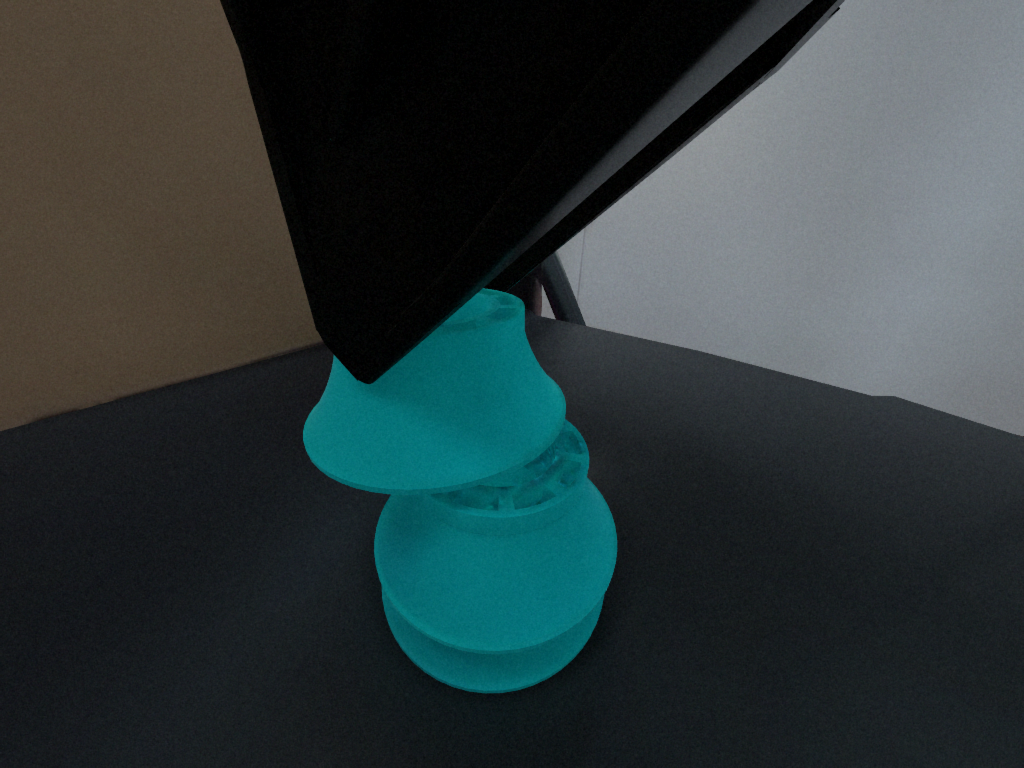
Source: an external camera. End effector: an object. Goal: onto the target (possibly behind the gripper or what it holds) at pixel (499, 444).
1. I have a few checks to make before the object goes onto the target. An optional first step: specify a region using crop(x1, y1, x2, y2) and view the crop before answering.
crop(290, 220, 730, 660)
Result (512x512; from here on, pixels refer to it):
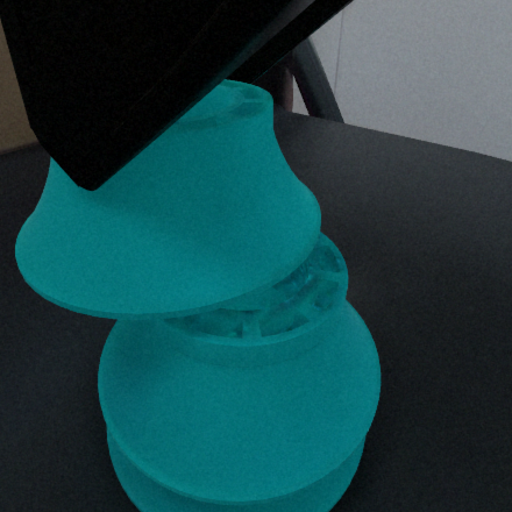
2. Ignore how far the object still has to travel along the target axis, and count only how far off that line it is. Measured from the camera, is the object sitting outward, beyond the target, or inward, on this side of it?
Outward
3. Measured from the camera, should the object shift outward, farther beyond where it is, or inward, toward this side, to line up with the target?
Inward
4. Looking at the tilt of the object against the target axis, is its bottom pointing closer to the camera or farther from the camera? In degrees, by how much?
Closer, 1°
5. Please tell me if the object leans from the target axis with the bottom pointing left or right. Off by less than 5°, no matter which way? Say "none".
none
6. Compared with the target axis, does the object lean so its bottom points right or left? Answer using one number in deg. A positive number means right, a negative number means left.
3
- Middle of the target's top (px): [243, 261]
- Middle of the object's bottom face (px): [177, 214]
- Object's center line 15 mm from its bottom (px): [170, 150]
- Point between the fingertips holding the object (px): [120, 87]
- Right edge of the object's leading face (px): [316, 204]
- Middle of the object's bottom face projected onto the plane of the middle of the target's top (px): [178, 229]
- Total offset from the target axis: 18 mm
